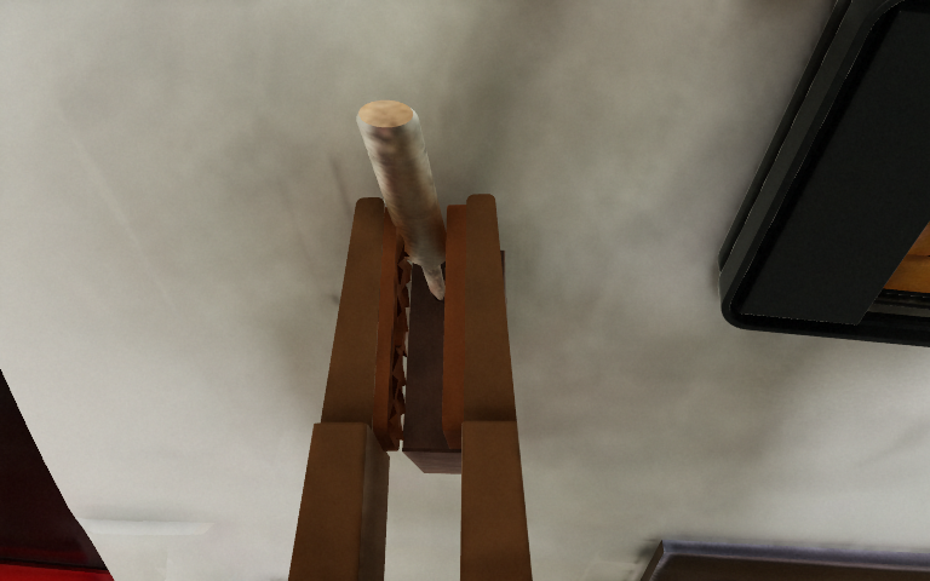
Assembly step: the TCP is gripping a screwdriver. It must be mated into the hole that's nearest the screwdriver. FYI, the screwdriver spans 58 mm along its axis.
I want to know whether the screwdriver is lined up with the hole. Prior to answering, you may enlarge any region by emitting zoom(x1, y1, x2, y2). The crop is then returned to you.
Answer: zoom(350, 190, 530, 370)
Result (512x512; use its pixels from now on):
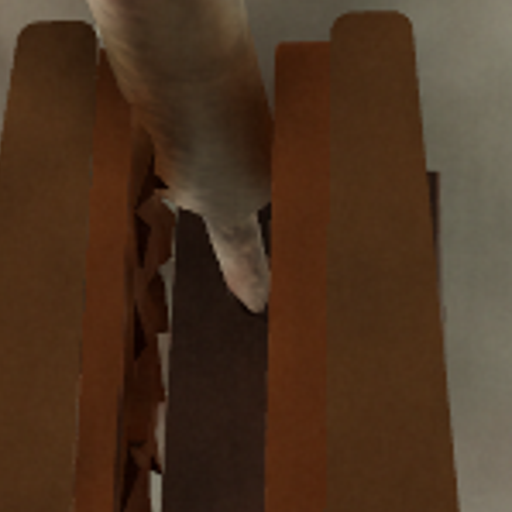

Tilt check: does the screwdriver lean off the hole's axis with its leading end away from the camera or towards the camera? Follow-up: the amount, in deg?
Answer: 6° towards

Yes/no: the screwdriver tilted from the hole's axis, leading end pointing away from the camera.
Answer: No

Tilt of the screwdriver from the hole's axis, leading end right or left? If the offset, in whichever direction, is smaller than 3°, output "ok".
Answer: ok

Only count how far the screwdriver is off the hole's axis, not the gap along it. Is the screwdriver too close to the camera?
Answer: Yes.

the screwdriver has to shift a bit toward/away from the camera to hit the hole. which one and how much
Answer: away, 3.5 mm

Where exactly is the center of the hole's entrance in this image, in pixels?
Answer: [282, 289]

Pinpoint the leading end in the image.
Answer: [256, 307]

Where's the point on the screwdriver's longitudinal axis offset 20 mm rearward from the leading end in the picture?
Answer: [216, 171]

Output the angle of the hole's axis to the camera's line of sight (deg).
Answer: 18

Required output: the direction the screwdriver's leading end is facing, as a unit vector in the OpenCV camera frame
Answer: [0.09, 0.39, 0.92]

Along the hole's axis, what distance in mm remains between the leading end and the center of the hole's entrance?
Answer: 8.4 mm

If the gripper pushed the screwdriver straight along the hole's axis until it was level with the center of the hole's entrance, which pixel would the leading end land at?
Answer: [267, 344]
